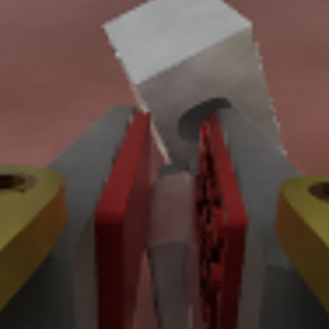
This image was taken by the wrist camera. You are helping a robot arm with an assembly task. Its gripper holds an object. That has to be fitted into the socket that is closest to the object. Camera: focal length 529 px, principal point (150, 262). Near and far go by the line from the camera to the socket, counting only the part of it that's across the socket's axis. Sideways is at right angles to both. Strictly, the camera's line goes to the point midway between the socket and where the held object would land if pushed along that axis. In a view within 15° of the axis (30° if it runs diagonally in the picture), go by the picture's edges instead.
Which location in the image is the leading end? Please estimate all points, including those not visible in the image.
(173, 165)
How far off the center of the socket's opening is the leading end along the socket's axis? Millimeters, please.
2.8 mm
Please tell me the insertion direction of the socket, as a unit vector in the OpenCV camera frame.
[-0.23, -0.63, 0.75]
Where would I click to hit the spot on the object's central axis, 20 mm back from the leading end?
(172, 226)
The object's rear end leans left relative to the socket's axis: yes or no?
yes
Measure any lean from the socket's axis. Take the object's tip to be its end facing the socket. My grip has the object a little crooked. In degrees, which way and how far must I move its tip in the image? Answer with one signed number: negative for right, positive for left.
17°
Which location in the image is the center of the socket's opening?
(205, 120)
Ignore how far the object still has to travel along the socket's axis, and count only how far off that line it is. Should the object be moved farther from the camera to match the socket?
No
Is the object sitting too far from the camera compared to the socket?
Yes
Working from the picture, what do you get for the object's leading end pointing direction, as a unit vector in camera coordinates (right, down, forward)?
[0.04, -0.73, 0.68]
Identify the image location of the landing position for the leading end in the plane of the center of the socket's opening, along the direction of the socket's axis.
(170, 158)
